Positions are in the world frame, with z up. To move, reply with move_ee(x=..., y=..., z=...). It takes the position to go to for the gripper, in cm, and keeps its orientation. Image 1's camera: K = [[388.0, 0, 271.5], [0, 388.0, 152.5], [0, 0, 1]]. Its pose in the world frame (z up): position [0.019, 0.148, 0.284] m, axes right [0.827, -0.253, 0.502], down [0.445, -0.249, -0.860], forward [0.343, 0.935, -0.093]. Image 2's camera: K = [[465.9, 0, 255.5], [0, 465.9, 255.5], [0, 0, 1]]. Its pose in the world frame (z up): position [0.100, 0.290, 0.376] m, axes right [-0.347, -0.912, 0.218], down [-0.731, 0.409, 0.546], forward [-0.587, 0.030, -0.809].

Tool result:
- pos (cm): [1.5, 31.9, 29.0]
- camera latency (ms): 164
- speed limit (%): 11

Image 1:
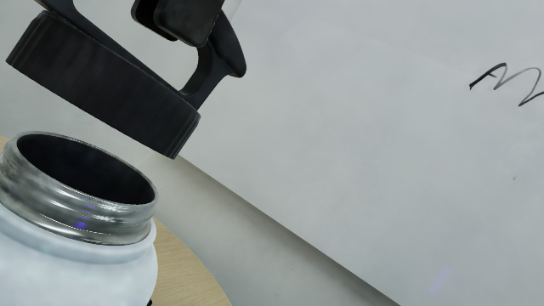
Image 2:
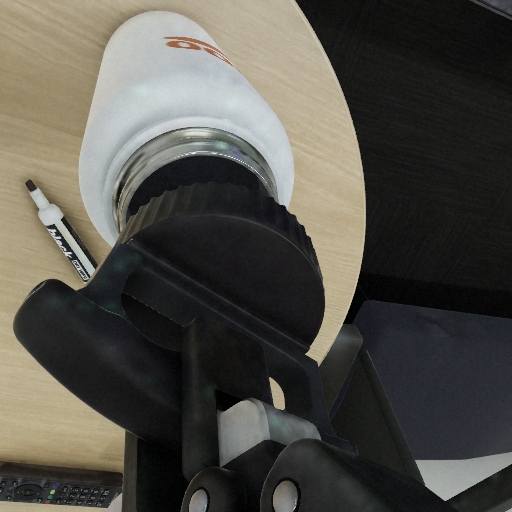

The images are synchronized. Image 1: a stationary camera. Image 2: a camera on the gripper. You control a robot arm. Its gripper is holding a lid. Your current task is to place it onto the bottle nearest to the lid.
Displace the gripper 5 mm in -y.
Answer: move_ee(x=1.5, y=31.4, z=29.0)
